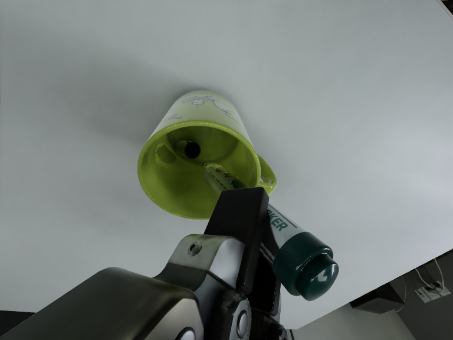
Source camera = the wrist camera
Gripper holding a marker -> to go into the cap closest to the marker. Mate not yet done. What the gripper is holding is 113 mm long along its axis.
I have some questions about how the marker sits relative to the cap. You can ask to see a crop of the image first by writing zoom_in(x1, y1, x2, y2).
zoom_in(170, 80, 270, 180)
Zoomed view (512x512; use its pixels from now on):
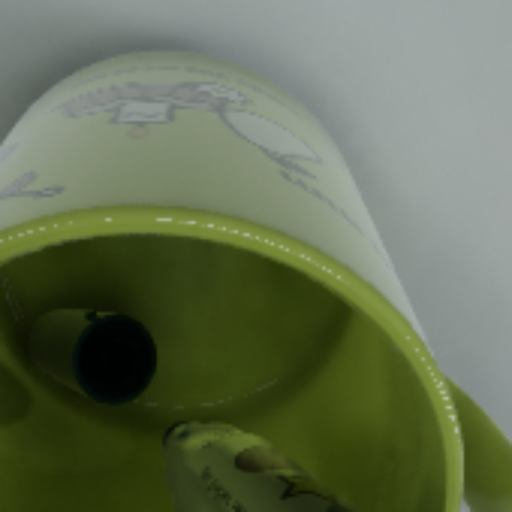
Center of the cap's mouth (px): (116, 359)
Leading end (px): (175, 434)
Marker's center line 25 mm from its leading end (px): (232, 491)
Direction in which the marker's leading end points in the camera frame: [-0.42, -0.34, 0.84]
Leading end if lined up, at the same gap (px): (205, 386)
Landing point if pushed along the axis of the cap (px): (90, 399)
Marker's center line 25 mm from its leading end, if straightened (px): (257, 467)
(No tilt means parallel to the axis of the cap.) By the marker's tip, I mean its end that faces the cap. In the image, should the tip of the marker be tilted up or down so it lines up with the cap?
down
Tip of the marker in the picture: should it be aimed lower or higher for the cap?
lower
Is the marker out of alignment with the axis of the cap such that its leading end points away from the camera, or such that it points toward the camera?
Away
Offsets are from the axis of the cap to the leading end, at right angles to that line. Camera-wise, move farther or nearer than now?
Farther
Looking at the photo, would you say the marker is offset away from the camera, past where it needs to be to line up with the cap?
No
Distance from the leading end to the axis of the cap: 0.9 cm
